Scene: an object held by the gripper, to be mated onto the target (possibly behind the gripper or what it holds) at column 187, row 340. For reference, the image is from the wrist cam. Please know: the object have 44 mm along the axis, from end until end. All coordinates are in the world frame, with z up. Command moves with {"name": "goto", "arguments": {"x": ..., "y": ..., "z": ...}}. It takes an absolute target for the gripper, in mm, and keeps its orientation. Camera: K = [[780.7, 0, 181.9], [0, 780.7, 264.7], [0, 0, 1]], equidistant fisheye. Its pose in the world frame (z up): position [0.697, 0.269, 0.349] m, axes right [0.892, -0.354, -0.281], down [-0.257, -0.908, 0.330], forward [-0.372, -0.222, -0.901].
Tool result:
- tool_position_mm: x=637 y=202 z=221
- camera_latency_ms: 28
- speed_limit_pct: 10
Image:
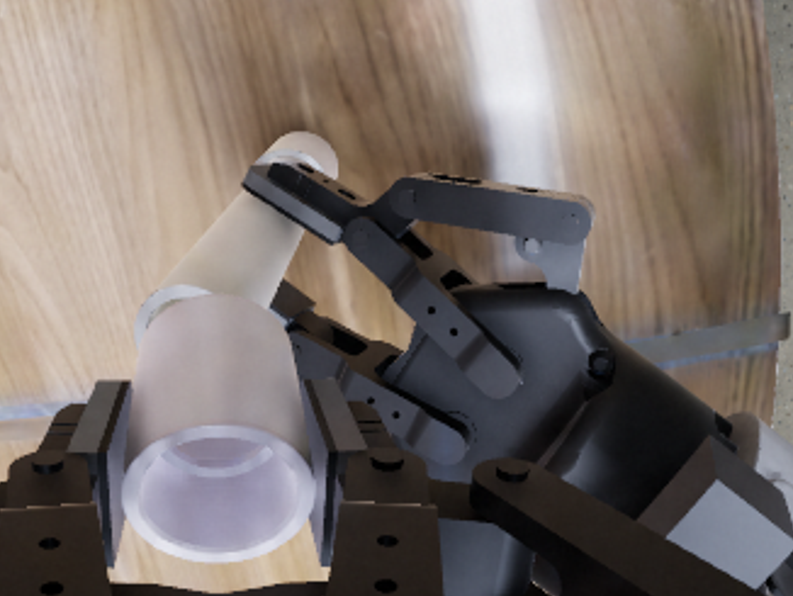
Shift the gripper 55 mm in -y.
{"name": "goto", "arguments": {"x": 637, "y": 147, "z": 221}}

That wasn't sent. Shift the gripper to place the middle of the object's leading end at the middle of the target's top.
{"name": "goto", "arguments": {"x": 629, "y": 205, "z": 212}}
